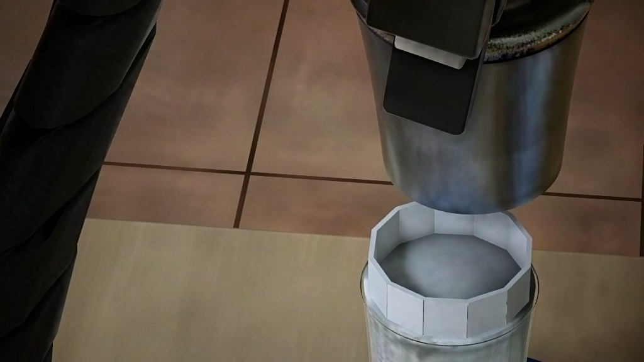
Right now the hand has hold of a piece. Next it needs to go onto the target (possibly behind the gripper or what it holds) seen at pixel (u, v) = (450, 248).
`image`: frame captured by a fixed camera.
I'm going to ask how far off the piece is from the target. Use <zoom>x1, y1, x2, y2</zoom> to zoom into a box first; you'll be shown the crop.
<zoom>260, 20, 590, 350</zoom>
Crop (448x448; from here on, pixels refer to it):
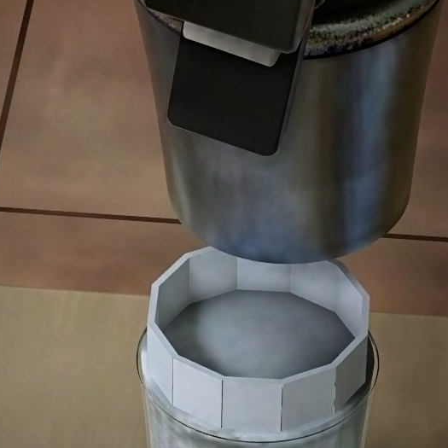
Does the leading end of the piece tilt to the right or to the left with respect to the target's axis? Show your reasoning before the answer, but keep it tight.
Leading end at (288, 186)
10 mm back along its center line: (288, 146)
If it were straight, that would be at (290, 146)
The difference has a component of 1.4 px to the left
At about 5.13 px/mm, that's 1.4 / 5.13 = 0.3 mm
Its tail end leans asin(0.3 / 10) = 2° that way, so its leading end points to the right
Final answer: right
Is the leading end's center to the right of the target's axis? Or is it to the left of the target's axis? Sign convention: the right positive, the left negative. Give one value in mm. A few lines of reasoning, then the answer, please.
Leading end at (288, 186), target at (259, 309)
Gap along the axis ≈ 12.6 mm
Pushed straight on, it lands at (287, 235)
Its miss has a component of 25.8 px to the right
Scale that way ≈ 5.08 px/mm
Offset = 25.8 / 5.08 = 5.1 mm
Final answer: 5.1
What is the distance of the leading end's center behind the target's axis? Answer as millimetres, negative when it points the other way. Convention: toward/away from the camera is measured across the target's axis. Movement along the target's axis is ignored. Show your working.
Leading end at (288, 186), target at (259, 309)
Gap along the axis ≈ 12.6 mm
Pushed straight on, it lands at (287, 235)
Its miss has a component of 74.5 px away from the viewer
Scale that way ≈ 3.28 px/mm
Offset = 74.5 / 3.28 = 22.7 mm
Final answer: 22.7
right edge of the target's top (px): (372, 313)
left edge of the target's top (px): (145, 305)
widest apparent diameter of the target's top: 223 px
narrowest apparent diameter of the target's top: 145 px
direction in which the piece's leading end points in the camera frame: [0.04, 0.77, 0.63]
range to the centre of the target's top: 68.5 cm
